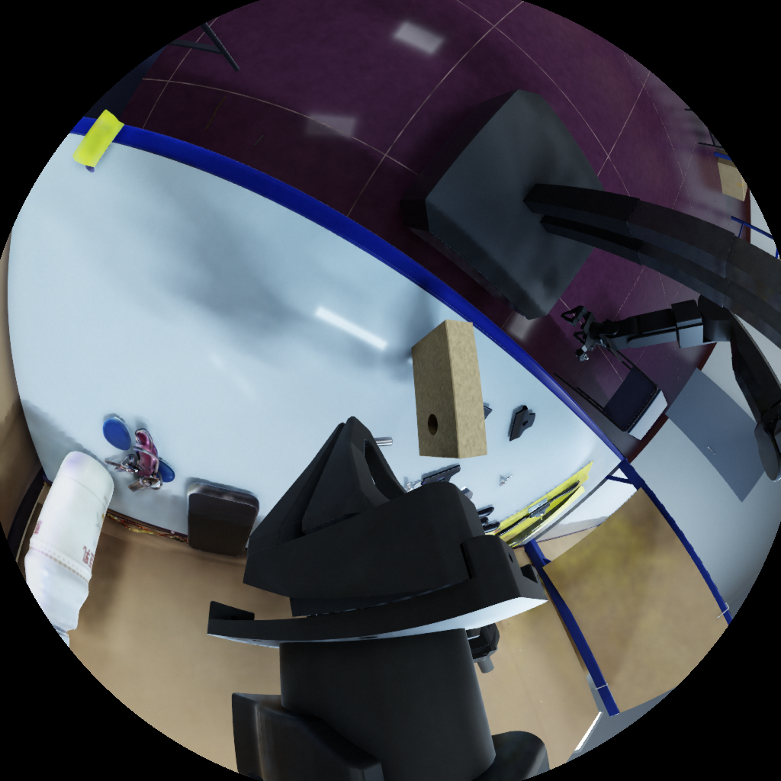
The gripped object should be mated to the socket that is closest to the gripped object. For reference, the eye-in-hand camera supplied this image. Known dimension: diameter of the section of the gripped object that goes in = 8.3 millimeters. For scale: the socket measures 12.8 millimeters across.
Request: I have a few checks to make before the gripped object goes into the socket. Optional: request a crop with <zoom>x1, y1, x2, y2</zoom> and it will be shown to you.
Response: <zoom>350, 380, 480, 510</zoom>
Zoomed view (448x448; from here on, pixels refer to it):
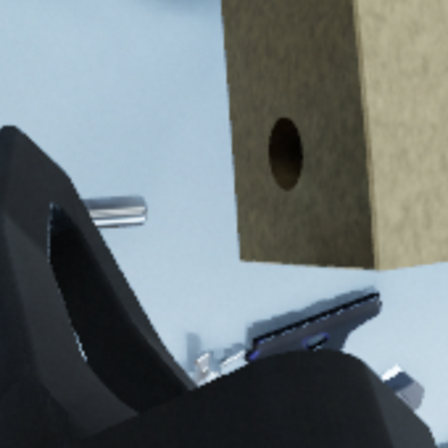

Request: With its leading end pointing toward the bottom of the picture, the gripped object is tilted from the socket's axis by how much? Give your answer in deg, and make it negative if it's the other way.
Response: -1

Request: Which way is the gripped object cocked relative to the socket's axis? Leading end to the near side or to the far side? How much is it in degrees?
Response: near side, 3°

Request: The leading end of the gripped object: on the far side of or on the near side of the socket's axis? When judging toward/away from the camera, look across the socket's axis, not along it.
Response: near side

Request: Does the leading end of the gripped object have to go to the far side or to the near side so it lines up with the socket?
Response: far side

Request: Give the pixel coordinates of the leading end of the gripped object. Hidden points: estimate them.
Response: (144, 210)

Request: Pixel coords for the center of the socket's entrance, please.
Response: (285, 153)

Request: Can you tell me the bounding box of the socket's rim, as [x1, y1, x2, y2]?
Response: [268, 117, 302, 190]

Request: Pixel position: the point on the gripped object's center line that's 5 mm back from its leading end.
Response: (113, 212)

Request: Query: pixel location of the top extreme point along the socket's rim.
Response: (282, 117)

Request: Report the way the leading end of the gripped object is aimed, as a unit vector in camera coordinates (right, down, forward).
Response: [0.96, -0.02, 0.27]

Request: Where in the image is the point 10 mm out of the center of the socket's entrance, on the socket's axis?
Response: (232, 156)

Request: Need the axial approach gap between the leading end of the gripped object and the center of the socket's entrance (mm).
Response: 28 mm

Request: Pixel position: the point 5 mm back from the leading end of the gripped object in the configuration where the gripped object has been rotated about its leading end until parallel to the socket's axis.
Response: (113, 211)

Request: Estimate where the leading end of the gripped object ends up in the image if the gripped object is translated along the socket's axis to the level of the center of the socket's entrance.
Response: (304, 198)
